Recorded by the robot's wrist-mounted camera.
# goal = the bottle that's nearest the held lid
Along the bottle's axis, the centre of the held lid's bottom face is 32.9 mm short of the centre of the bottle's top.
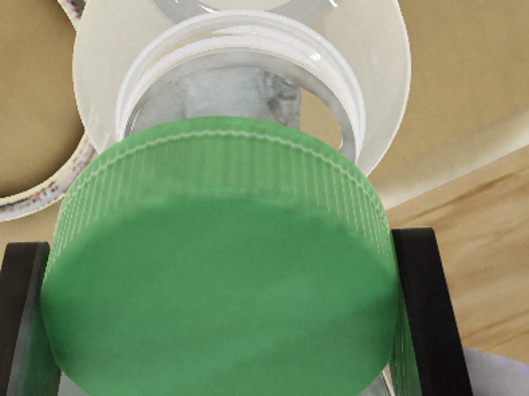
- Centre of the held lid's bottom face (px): [222, 254]
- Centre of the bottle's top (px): [238, 160]
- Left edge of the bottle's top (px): [120, 155]
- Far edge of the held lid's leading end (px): [218, 362]
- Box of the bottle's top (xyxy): [120, 50, 357, 252]
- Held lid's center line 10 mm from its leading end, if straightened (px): [220, 291]
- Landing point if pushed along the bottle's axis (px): [226, 157]
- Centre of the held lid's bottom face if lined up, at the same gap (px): [235, 258]
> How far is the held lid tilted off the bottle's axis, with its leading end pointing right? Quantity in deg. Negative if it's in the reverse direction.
-1
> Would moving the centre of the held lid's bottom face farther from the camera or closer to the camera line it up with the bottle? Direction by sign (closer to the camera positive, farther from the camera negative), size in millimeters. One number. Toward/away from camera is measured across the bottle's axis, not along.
-0.7
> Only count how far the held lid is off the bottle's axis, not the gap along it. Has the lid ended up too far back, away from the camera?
No
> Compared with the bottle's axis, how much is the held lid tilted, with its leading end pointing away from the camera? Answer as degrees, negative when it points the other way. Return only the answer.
-5
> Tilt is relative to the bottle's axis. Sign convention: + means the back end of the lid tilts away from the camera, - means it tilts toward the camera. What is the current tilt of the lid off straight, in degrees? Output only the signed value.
+5
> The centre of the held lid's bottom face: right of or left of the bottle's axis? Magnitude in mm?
2.4 mm left
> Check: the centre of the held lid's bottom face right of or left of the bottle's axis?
Left
